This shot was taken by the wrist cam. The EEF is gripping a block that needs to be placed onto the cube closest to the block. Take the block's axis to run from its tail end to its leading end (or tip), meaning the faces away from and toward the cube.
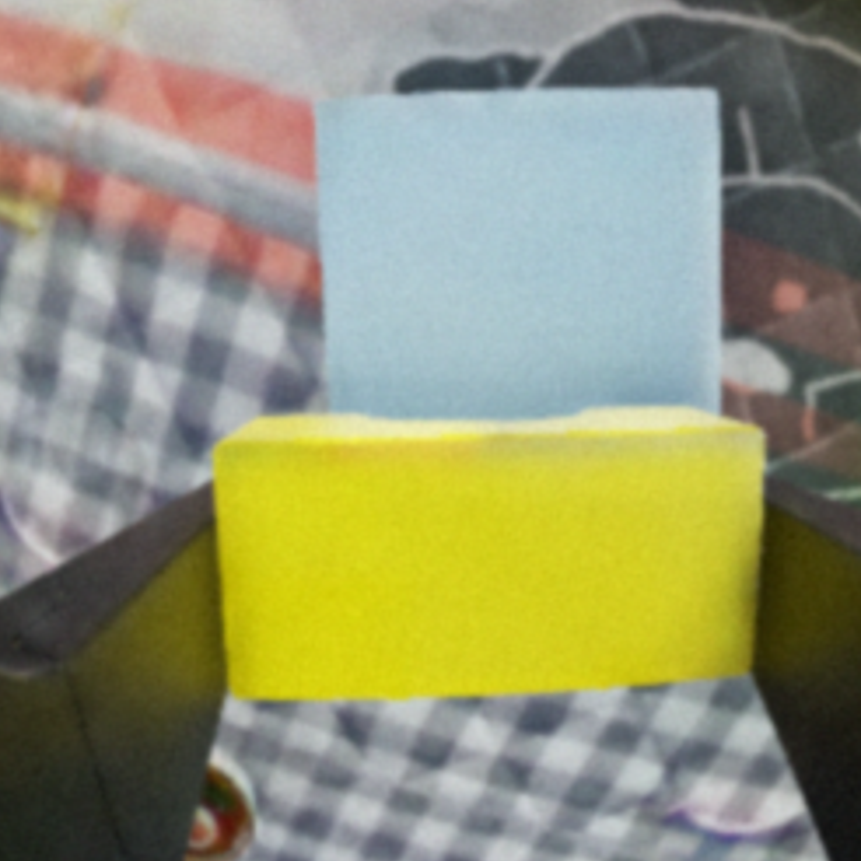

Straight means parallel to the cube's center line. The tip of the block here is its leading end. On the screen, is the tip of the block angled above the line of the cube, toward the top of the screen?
No
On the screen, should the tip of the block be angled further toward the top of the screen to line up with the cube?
Yes
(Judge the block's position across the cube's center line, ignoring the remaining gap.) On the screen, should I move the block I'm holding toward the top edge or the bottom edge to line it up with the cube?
top
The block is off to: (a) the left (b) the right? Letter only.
a
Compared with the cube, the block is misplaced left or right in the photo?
Left
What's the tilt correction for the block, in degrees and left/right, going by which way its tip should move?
7° right
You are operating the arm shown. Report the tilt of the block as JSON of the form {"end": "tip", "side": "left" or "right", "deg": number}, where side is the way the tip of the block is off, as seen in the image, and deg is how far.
{"end": "tip", "side": "left", "deg": 7}
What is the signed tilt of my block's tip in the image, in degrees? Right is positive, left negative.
-7°
